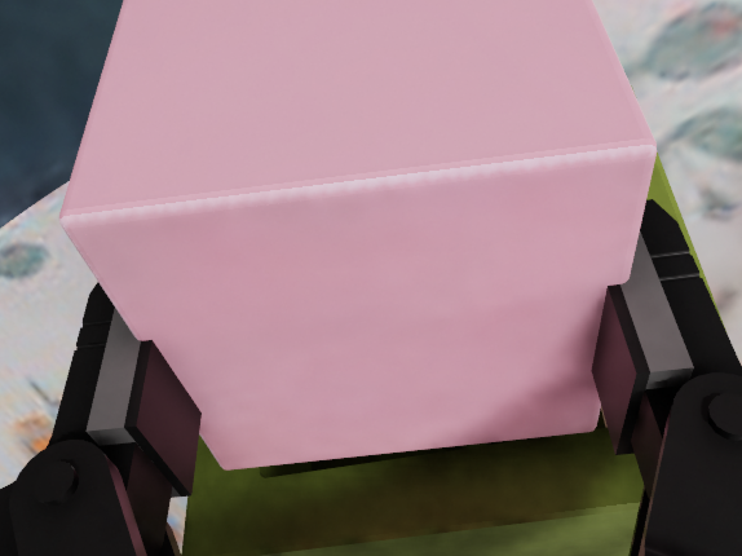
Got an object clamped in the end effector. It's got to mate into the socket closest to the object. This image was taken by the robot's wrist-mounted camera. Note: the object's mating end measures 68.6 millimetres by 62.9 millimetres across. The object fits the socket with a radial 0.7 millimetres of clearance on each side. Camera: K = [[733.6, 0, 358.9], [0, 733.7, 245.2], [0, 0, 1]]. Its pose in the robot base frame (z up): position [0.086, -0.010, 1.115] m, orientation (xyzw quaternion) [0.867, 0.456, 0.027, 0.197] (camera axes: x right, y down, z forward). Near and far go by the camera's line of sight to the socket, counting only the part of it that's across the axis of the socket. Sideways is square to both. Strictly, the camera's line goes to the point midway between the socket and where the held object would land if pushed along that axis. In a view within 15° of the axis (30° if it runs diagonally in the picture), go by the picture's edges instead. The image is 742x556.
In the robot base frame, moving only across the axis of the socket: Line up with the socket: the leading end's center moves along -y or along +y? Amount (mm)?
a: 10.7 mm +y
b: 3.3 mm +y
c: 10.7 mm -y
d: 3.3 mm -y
b
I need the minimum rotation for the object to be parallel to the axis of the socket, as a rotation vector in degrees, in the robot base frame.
[5, 1, 7]
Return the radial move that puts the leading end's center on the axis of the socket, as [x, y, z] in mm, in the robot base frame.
[-1.0, 3.3, -3.3]
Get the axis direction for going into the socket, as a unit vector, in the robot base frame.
[0.79, -0.29, -0.54]
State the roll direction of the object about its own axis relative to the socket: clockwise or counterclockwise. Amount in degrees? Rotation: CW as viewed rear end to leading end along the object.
Counterclockwise, 1.2°
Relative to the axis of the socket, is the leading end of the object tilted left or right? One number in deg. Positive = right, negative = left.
-9.2
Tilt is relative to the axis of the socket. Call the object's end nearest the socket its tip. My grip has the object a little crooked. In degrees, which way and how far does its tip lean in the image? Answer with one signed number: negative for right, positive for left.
9.2°
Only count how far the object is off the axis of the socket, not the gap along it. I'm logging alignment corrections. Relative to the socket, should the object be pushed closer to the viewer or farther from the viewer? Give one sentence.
It should be pushed farther from the viewer.
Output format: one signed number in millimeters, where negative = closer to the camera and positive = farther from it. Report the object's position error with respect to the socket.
-2.8
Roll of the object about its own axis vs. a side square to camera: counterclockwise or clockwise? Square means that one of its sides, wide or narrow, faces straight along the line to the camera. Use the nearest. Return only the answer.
Clockwise
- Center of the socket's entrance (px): x=413, y=312
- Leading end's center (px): x=392, y=311
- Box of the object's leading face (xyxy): [221, 181, 598, 473]
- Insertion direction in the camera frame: [0.30, 0.57, 0.77]
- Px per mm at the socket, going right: 4.6
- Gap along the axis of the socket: 8.1 mm
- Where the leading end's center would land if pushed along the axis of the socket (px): x=402, y=329
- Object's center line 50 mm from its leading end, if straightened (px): x=307, y=151
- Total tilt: 9.2°
